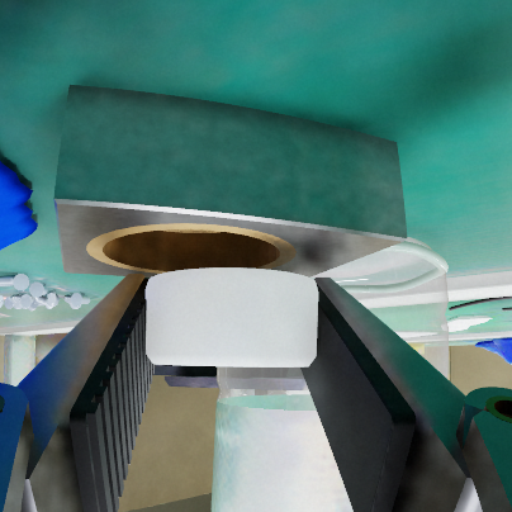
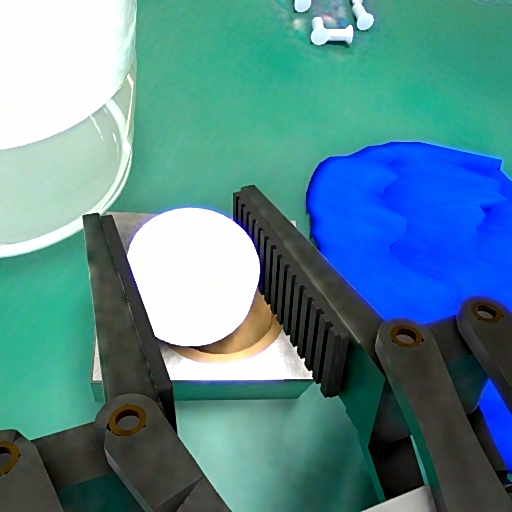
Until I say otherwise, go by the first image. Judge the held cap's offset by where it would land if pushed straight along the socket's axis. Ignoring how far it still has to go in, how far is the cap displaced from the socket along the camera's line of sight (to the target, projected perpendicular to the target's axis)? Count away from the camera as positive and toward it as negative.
+2 mm
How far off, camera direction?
2 mm too far from the camera.
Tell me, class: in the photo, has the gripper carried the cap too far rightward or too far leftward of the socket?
It has carried it too far rightward.
